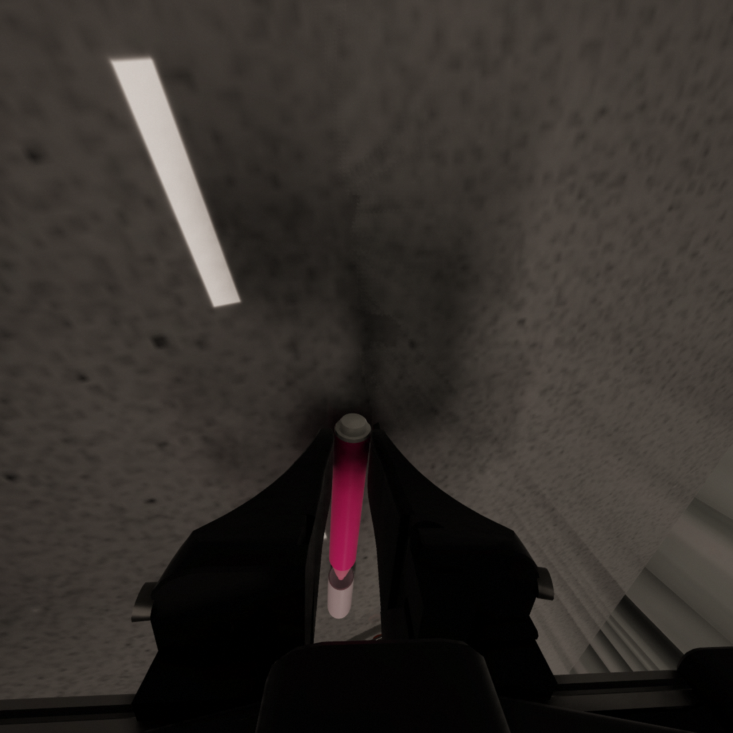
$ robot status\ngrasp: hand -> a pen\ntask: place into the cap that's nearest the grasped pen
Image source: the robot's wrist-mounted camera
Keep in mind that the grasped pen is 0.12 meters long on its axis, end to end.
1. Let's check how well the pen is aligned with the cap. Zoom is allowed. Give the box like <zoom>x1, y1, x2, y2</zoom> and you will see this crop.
<zoom>300, 540, 400, 640</zoom>
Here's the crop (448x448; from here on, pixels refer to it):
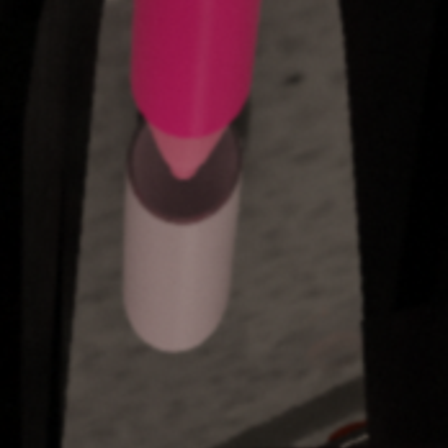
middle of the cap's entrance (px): x=185, y=157
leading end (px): x=183, y=168
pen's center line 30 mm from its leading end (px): x=194, y=38
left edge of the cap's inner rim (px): x=132, y=156
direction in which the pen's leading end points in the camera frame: [-0.09, 0.89, 0.44]
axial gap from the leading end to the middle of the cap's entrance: 1.3 mm
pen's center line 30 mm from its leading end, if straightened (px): x=192, y=37
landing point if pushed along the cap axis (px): x=183, y=173
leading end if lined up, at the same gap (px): x=185, y=152

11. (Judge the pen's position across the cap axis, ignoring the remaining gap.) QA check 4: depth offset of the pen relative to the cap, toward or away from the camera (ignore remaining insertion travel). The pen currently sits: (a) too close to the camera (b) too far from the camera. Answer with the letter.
a

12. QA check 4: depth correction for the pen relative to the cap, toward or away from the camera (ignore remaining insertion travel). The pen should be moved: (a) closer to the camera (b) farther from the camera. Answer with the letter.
b

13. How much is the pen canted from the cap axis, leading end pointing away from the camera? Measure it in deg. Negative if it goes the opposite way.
0
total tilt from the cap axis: 0 degrees
